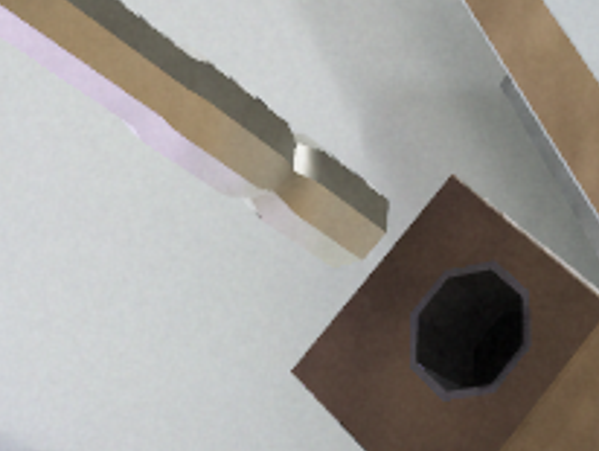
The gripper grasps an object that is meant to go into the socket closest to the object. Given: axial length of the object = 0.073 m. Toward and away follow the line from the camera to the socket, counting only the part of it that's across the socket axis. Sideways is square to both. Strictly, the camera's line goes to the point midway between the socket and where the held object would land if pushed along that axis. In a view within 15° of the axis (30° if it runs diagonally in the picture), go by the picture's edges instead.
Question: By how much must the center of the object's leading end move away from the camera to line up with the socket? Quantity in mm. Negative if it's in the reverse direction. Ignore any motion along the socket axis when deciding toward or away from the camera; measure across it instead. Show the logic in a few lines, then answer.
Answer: Leading end at (351, 225), socket at (469, 329)
Gap along the axis ≈ 18.2 mm
Pushed straight in, it lands at (467, 300)
Its miss has a component of 16.5 px farther from the camera
Scale that way ≈ 10.64 px/mm
Offset = 16.5 / 10.64 = 1.6 mm
So: -1.6
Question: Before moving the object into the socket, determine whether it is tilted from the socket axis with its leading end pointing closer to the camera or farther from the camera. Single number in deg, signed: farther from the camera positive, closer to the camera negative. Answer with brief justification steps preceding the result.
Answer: If it were straight, the object would be seen about 38° from end-on
It's seen about 43° from end-on
Its tail end leans 43 - 38 = 5° farther from the camera, so its leading end points closer to the camera
So: -5
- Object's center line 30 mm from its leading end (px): (47, 6)
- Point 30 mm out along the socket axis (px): (254, 198)
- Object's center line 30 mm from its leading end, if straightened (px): (61, 37)
